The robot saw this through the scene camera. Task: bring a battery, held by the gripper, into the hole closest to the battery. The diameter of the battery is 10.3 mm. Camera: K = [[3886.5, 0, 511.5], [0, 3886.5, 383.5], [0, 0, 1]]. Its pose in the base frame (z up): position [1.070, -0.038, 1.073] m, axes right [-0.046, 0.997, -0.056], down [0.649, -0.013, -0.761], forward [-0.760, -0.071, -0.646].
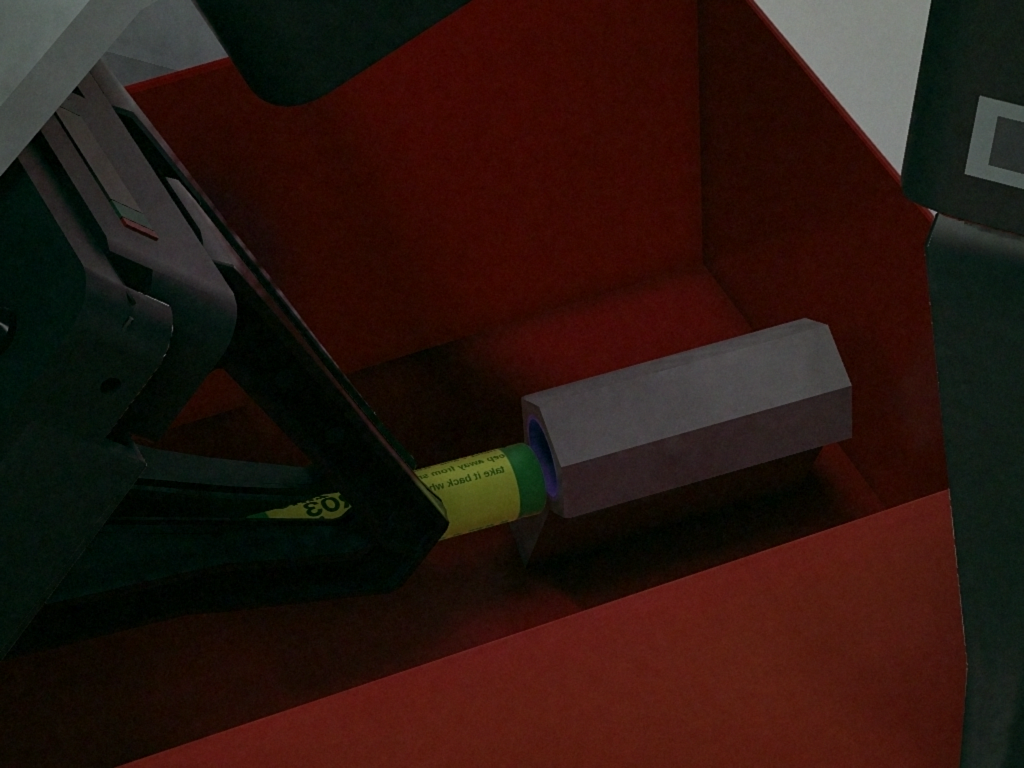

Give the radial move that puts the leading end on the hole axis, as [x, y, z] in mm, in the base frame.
[-0.4, -0.2, 2.7]
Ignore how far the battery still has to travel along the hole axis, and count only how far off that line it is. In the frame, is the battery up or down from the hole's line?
It's down from the line in the frame.
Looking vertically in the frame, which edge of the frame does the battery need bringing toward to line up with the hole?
The top edge
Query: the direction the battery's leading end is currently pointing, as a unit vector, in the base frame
[-0.45, 0.89, -0.09]
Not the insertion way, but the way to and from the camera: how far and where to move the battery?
1.5 mm closer to the camera
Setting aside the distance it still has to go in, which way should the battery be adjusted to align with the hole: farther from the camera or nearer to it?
Nearer
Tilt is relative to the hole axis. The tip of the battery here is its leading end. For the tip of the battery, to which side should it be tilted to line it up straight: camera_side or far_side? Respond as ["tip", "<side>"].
["tip", "camera_side"]
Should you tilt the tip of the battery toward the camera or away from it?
toward
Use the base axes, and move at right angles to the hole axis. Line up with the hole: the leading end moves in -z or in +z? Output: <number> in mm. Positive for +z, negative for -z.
2.7
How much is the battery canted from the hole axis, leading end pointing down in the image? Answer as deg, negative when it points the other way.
1
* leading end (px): (539, 475)
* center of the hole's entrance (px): (542, 457)
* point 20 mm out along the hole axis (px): (407, 495)
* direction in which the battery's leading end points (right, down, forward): [0.91, -0.23, 0.34]
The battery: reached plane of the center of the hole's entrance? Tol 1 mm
yes
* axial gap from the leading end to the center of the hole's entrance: 0.8 mm
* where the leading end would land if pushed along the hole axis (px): (544, 474)
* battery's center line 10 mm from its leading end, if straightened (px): (472, 494)
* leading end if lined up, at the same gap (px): (537, 459)
